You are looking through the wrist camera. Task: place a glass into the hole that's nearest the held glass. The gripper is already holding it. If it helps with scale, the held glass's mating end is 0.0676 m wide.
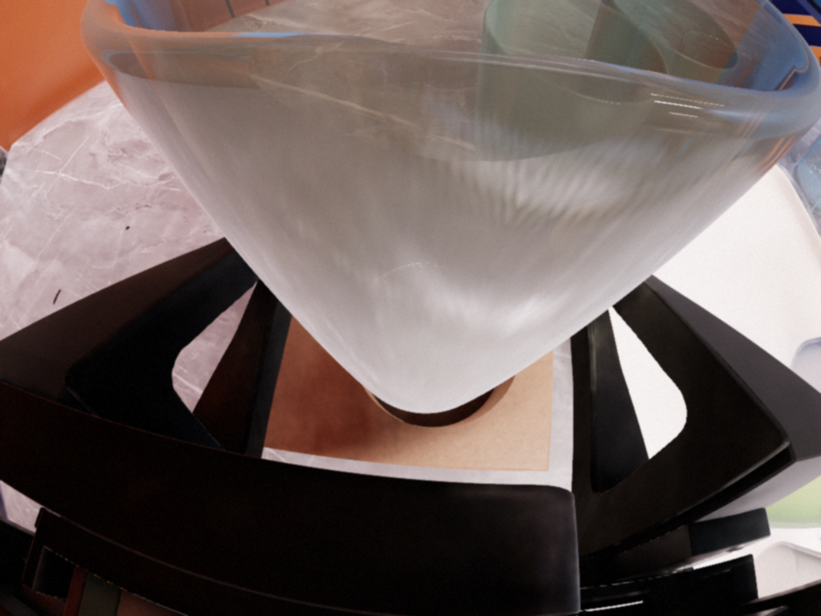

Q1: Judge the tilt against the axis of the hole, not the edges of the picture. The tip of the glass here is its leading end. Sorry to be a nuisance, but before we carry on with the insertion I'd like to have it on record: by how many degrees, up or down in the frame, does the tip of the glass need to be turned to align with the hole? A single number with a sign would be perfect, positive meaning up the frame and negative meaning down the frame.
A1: +8°
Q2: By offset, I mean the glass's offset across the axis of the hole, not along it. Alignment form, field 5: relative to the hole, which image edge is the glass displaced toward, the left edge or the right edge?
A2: Left edge
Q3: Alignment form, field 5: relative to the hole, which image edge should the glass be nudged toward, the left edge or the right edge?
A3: Right edge
